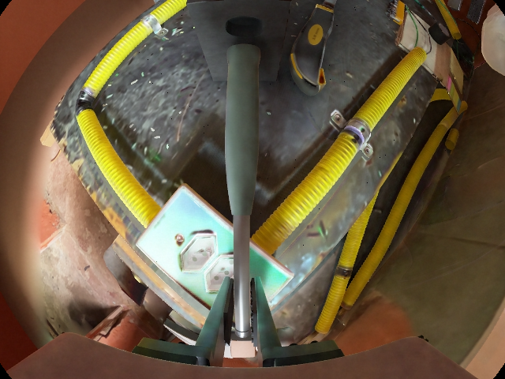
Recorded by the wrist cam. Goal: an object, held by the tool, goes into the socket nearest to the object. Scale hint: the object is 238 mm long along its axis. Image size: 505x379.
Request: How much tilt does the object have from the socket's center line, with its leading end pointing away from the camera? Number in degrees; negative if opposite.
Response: 0

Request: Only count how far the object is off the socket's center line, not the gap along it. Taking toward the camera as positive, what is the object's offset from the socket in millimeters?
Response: -15.5 mm

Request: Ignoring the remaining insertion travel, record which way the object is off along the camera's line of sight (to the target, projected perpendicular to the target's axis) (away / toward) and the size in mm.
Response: Away, 15.5 mm

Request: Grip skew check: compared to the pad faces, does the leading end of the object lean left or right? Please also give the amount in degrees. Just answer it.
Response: Right, 1 degree

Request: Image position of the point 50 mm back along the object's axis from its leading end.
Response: (242, 105)

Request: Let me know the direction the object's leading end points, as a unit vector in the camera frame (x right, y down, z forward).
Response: [0.01, -1.00, 0.03]

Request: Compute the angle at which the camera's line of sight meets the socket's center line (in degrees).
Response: 44 degrees

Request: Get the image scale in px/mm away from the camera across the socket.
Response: 0.9

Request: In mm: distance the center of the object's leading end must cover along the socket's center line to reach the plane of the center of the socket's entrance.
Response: 11.7 mm

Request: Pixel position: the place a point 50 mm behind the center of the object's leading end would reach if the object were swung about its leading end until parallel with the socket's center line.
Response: (241, 105)

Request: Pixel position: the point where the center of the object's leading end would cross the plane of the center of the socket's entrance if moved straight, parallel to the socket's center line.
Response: (244, 40)
